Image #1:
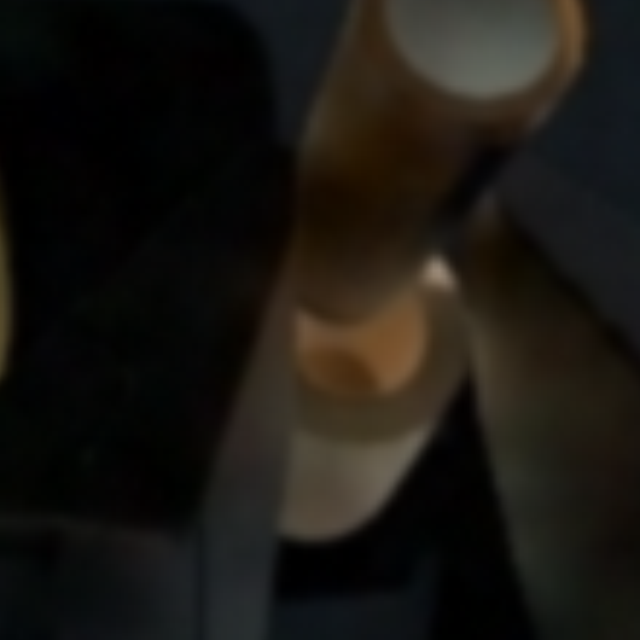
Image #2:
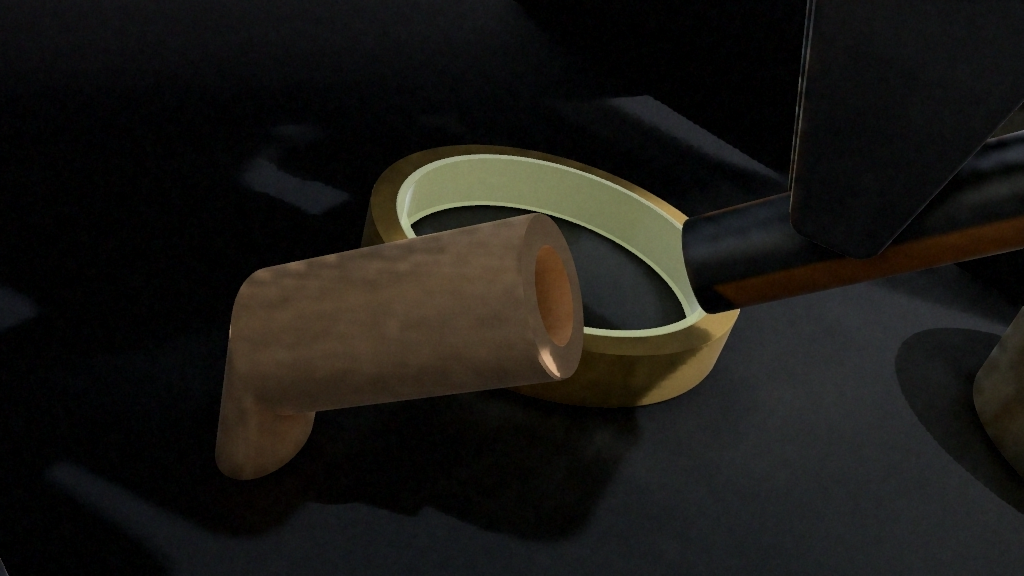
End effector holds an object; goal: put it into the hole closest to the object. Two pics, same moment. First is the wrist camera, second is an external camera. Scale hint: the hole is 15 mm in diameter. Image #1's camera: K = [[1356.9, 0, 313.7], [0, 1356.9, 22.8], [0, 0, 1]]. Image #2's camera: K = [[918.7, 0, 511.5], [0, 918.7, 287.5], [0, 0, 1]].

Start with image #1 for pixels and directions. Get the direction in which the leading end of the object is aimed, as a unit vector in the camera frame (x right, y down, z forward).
[-0.14, 0.44, 0.89]
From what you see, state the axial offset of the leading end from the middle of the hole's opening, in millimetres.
19 mm
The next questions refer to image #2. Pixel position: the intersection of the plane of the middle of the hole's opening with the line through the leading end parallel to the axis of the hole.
(562, 289)
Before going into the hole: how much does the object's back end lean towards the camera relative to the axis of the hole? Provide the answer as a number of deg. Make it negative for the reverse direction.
3
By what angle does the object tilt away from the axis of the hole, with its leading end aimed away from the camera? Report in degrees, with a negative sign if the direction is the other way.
3
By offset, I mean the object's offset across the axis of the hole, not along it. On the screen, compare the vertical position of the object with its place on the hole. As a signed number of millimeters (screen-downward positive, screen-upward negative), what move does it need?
+1 mm
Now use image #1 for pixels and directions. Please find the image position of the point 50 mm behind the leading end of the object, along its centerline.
(472, 16)
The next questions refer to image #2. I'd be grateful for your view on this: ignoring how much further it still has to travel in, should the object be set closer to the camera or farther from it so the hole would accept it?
closer
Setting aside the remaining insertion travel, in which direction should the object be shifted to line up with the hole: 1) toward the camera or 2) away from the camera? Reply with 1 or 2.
1
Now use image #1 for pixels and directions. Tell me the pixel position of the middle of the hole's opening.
(355, 327)
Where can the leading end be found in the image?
(340, 255)
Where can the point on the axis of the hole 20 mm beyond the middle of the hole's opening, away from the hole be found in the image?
(382, 257)
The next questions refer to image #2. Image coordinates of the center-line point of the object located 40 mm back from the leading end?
(998, 195)
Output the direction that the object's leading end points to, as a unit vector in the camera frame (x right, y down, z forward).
[-0.87, 0.22, 0.43]
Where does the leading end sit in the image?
(689, 268)
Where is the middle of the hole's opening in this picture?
(554, 295)
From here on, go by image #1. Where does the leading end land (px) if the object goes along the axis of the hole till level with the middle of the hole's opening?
(318, 323)
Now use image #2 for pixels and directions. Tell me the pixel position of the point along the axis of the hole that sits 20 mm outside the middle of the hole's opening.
(688, 273)
